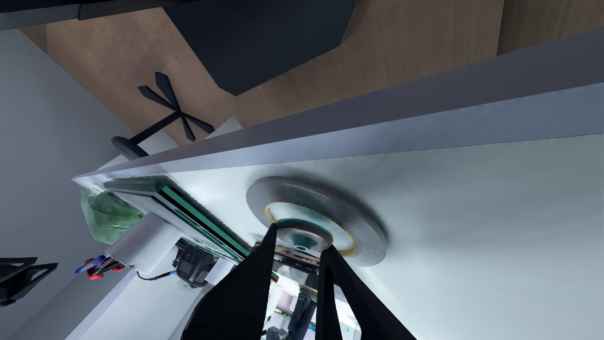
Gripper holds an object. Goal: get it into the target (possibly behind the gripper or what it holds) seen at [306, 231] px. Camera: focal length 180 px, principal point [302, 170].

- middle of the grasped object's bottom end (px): [304, 229]
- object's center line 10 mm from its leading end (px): [301, 243]
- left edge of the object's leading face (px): [277, 221]
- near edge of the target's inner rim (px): [316, 211]
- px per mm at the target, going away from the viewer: 0.4
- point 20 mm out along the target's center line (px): [296, 255]
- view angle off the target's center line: 69 degrees
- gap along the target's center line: 5.9 mm
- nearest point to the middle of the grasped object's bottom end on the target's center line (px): [304, 238]
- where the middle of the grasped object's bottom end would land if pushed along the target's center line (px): [307, 222]
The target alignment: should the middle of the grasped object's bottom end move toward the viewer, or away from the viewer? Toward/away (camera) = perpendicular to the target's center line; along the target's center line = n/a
away
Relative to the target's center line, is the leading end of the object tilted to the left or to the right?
left
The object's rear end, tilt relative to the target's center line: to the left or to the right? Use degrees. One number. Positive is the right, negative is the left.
11
